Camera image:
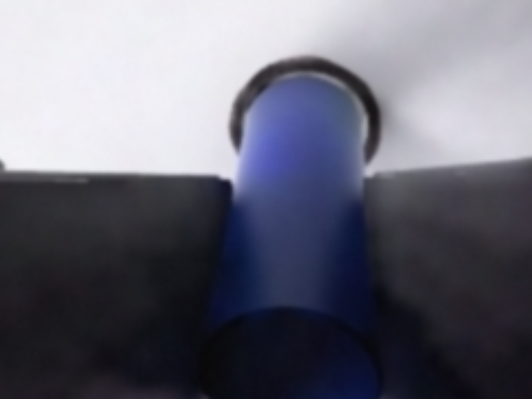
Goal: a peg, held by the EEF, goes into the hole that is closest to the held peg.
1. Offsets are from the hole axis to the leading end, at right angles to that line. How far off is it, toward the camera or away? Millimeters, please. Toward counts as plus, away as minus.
+2.1 mm
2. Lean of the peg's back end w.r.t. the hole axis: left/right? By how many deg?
0 degrees
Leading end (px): (302, 128)
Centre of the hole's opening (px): (304, 130)
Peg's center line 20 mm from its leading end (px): (298, 202)
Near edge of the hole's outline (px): (307, 71)
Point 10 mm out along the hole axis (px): (302, 162)
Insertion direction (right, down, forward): [0.13, -0.52, 0.85]
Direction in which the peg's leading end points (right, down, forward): [0.13, -0.52, 0.84]
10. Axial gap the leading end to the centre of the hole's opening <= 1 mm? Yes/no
No
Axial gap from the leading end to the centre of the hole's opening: 3.7 mm
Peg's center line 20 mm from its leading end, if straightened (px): (298, 201)
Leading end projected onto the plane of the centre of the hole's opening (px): (303, 116)
